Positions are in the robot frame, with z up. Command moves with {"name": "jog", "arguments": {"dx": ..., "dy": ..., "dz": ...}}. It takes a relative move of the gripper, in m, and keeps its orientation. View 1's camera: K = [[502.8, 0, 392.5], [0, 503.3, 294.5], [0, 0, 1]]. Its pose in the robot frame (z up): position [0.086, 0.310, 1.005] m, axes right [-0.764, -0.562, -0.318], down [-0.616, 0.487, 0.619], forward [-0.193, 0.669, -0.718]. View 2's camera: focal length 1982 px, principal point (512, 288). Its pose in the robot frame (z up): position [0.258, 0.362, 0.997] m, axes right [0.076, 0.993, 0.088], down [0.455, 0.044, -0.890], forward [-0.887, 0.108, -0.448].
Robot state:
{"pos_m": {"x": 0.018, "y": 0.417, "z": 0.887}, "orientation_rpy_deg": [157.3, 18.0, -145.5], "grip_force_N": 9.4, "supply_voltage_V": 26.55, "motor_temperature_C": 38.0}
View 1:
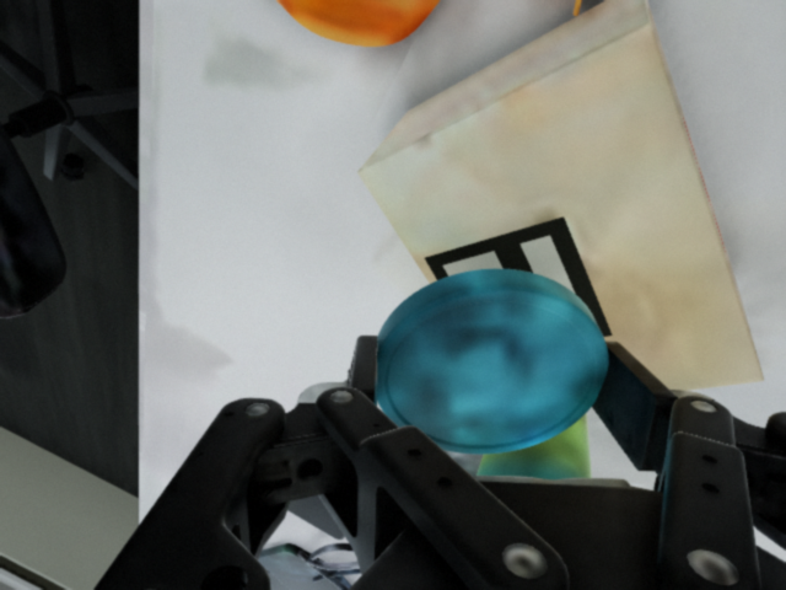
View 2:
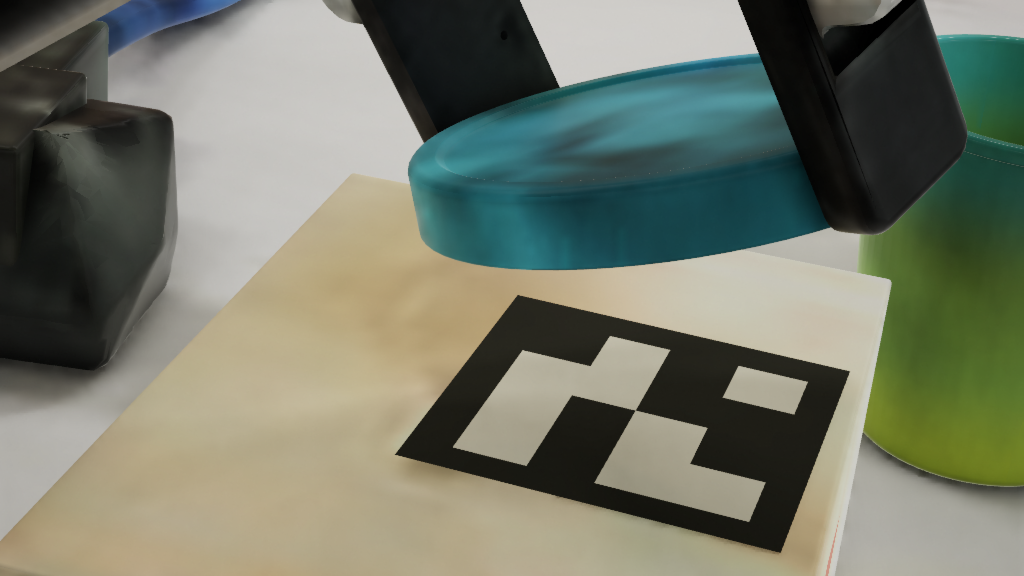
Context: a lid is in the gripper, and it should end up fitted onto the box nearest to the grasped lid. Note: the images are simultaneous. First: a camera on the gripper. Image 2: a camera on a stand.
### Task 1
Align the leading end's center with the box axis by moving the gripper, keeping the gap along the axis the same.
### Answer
{"name": "jog", "arguments": {"dx": -0.009, "dy": -0.019, "dz": 0.000}}
